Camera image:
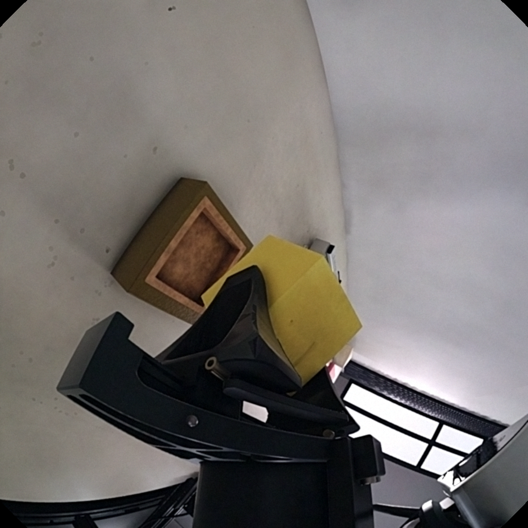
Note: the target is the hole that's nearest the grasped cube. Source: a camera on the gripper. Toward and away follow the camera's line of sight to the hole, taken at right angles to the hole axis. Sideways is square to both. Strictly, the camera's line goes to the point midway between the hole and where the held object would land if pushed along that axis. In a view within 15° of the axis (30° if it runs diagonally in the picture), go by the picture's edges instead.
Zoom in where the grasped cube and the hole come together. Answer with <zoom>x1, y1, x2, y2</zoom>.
<zoom>70, 140, 360, 430</zoom>
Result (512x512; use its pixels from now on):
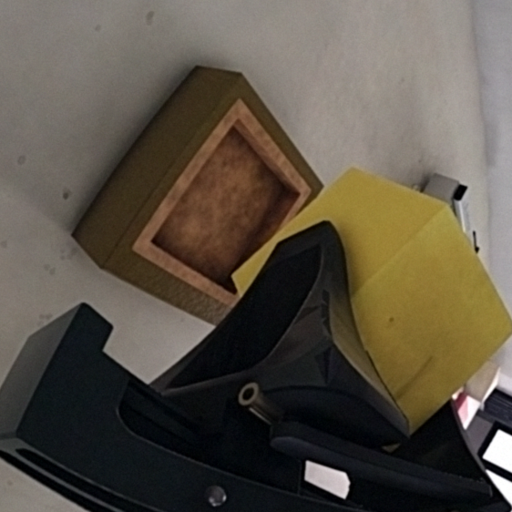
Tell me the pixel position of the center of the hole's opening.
(234, 214)
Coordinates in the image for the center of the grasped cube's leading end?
(337, 272)
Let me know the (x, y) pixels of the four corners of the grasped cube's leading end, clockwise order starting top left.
(230, 274), (351, 165), (425, 269), (325, 363)
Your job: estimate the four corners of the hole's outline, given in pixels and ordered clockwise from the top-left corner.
(238, 117), (301, 193), (234, 295), (149, 242)
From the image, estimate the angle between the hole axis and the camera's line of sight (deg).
45 degrees
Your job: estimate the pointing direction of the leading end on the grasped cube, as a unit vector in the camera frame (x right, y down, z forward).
[-0.40, -0.27, 0.88]
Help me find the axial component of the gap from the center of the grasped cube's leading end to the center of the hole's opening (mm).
51 mm
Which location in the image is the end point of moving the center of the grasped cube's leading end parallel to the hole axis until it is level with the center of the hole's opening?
(250, 227)
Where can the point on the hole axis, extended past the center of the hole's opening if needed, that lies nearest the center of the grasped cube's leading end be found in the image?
(324, 261)
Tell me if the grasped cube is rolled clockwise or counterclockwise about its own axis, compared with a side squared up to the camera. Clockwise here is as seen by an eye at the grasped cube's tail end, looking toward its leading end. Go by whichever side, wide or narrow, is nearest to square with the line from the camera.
Clockwise
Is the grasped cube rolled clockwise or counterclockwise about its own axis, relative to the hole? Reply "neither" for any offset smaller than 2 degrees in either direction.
Clockwise
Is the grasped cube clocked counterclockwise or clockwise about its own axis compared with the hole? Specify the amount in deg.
Clockwise, 7 degrees
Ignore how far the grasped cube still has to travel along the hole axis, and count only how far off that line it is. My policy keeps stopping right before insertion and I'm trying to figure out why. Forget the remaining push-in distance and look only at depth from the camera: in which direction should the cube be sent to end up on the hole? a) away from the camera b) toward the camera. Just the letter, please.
b
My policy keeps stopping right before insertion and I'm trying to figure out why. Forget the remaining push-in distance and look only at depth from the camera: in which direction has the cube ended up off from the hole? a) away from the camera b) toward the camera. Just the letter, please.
a
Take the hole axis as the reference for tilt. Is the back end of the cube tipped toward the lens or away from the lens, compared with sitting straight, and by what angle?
Toward the lens, 29°
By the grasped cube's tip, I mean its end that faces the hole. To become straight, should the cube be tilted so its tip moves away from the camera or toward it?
It should be tilted so its tip moves toward the camera.
